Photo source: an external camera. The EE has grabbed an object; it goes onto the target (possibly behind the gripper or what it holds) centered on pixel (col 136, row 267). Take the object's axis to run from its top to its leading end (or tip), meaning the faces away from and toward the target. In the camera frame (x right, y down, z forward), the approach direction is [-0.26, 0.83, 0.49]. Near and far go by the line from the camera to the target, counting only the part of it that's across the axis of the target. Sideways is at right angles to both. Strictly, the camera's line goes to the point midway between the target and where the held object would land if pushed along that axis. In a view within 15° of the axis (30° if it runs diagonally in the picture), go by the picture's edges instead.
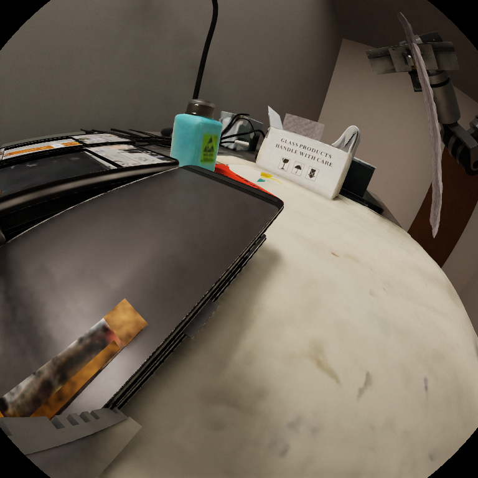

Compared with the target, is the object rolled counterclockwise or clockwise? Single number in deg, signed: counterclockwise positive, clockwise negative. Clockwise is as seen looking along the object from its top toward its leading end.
-1
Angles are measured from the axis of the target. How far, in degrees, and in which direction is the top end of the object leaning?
4° to the left
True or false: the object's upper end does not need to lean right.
false
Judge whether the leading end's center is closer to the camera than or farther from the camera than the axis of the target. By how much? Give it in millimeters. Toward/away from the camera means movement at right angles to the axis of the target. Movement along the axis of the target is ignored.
4 mm farther
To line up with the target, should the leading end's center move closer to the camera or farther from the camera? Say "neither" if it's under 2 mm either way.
closer
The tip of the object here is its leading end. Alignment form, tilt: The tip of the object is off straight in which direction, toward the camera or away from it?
The tip is off straight by 4° away from the camera.
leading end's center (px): (134, 239)
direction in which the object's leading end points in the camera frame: [-0.22, 0.79, 0.58]
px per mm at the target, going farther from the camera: 1.7
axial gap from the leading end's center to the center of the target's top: 11 mm
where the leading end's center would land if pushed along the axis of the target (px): (134, 261)
